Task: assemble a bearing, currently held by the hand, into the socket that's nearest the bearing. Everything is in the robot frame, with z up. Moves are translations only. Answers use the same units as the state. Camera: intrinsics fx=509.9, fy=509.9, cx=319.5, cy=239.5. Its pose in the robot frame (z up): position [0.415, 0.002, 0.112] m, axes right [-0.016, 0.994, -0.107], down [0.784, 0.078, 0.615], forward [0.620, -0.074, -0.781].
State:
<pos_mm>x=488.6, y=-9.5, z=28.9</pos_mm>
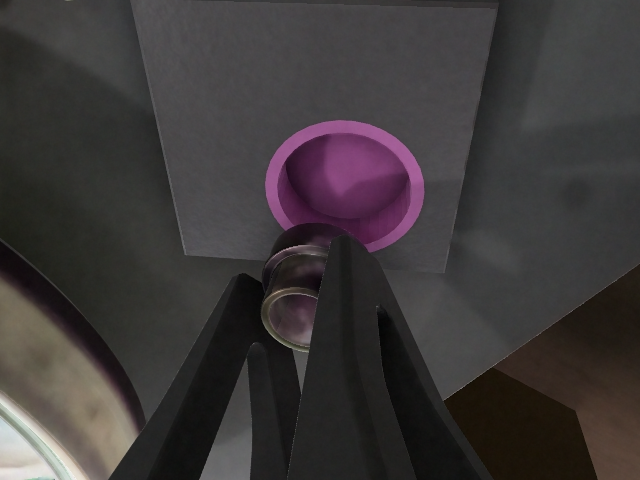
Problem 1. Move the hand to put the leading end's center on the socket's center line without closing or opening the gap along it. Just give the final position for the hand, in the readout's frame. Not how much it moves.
x=472.0, y=-5.6, z=28.9

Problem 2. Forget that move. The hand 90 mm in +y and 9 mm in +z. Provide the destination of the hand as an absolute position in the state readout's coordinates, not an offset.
x=488.6, y=80.5, z=37.9
